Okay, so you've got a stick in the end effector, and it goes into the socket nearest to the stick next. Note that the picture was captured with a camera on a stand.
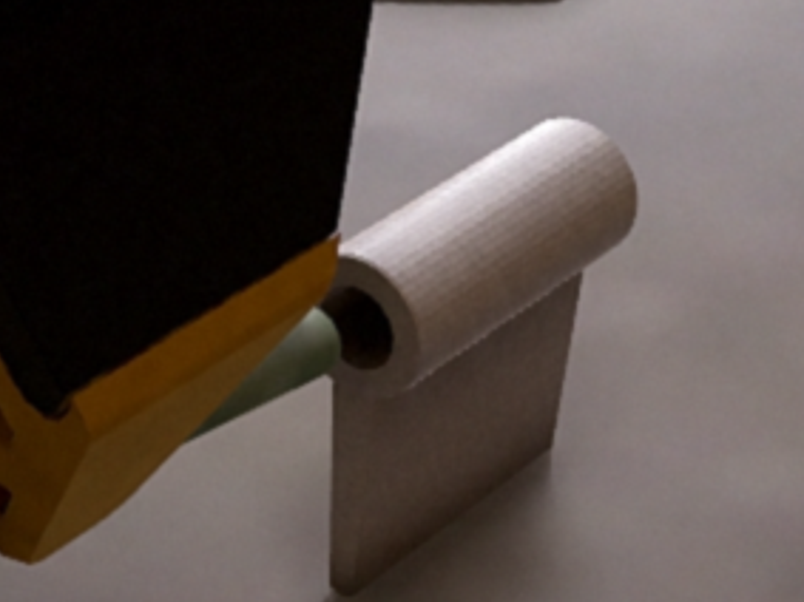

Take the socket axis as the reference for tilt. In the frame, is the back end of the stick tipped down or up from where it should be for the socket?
up
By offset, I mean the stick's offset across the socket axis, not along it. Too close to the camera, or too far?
Too close.
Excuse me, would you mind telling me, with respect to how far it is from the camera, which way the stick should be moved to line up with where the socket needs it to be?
Farther from the camera
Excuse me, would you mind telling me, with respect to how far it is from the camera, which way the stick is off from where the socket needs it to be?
Too near the camera
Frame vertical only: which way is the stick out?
Toward the top
